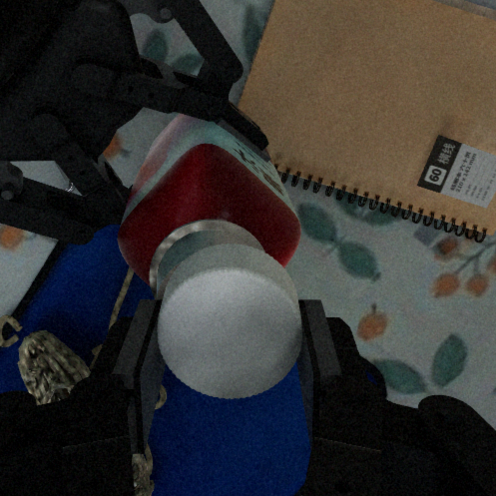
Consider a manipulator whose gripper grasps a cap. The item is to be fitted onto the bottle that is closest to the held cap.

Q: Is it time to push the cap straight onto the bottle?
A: Not yet. Tilt the cap's back end 3° right, pivoting on its leading end. Move the cap 6.1 mm left. Then push it straight on.

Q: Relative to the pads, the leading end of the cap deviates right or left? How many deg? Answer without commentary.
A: 0°
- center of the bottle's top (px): [210, 303]
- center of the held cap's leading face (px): [230, 305]
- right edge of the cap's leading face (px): [298, 304]
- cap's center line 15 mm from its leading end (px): [229, 333]
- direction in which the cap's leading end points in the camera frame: [0.03, -0.21, 0.98]
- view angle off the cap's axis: 30°
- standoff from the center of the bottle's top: 1.8 mm
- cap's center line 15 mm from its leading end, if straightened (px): [232, 335]
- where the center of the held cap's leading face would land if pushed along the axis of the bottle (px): [230, 302]
